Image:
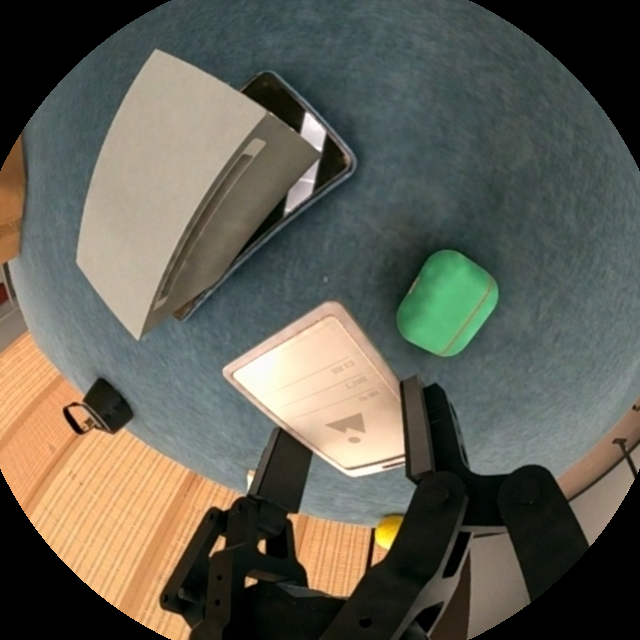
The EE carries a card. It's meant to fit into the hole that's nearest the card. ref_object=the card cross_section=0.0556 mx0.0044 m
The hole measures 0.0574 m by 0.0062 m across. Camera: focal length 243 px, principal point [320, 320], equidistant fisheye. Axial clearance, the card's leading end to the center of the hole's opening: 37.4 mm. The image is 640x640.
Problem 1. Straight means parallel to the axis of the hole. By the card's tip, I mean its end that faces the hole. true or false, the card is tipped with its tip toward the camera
true

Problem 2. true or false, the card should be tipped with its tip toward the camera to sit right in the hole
false

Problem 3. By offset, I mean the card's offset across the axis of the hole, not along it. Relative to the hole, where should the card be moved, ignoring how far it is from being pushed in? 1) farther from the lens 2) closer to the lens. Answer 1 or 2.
2

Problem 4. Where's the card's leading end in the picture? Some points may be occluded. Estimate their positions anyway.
[266, 339]

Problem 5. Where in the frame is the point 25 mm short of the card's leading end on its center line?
[313, 388]

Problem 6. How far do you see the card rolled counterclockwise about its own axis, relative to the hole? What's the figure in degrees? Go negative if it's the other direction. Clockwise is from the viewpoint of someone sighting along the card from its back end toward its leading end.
-1

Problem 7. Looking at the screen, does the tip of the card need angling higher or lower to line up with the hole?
Lower

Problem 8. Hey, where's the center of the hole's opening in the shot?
[192, 238]

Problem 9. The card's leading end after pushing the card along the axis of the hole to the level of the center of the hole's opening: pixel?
[185, 261]

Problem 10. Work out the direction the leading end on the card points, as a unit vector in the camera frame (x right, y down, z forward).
[-0.61, -0.73, -0.31]
